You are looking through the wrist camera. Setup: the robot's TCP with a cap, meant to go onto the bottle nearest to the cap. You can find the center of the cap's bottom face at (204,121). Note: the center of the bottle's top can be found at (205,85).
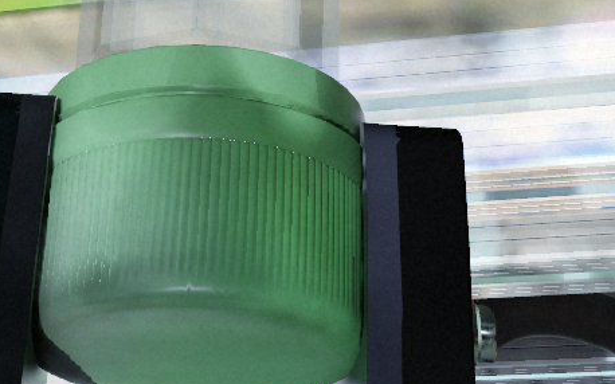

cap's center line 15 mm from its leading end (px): (196,308)
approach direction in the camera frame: [0.02, -0.88, 0.47]
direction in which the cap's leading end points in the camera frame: [0.01, -0.85, 0.53]
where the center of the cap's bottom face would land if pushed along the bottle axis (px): (205,86)
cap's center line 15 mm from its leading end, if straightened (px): (195,313)
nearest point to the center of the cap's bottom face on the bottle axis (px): (204,120)
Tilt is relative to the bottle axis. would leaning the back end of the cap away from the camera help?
yes
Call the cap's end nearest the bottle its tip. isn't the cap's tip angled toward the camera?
no
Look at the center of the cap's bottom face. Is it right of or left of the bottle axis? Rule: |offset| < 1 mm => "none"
none
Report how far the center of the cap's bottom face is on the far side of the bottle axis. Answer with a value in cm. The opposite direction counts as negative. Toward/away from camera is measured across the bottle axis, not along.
0.0
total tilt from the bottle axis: 4°
